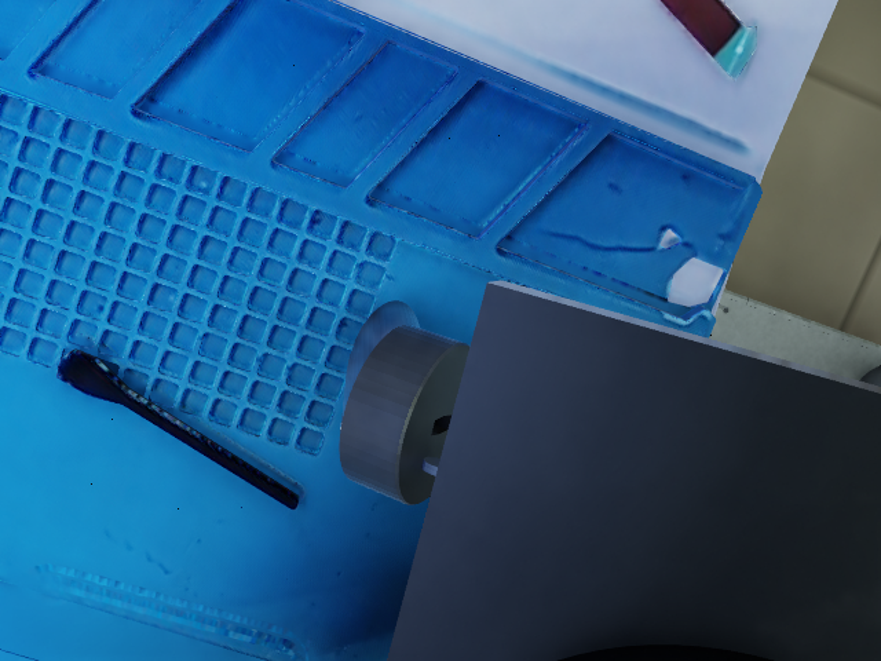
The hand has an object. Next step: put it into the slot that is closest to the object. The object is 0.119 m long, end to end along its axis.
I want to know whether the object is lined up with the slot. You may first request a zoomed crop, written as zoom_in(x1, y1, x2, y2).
zoom_in(320, 400, 500, 580)
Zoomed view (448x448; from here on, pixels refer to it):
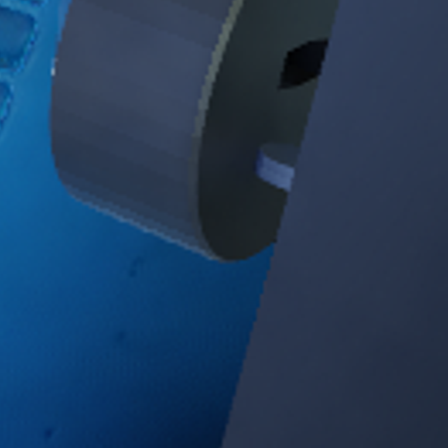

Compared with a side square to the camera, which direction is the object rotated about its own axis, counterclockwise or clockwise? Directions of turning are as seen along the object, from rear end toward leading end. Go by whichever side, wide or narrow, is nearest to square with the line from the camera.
Counterclockwise

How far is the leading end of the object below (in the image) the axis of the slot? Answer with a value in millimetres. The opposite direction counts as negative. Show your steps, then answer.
Leading end at [262, 155], slot at [303, 63]
Gap along the axis ≈ 0.4 mm
Pushed straight in, it lands at [257, 153]
Its miss has a component of 100.6 px down in the image
Scale that way ≈ 11.5 px/mm
Offset = 100.6 / 11.5 = 8.7 mm
So: 8.7

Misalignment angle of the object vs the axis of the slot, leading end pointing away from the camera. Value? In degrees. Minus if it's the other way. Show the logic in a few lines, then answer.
If it were straight, the object would be seen about 69° from end-on
It's seen about 70° from end-on
Its rear end leans 70 - 69 = 1° farther from the camera, so its leading end points closer to the camera
So: -1

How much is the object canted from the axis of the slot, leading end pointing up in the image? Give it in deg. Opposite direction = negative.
-1

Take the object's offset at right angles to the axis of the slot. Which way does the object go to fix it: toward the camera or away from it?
Away from the camera, 2.7 mm.

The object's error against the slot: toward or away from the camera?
Toward
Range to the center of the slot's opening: 19.5 cm
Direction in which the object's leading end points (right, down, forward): [-0.89, -0.28, 0.37]
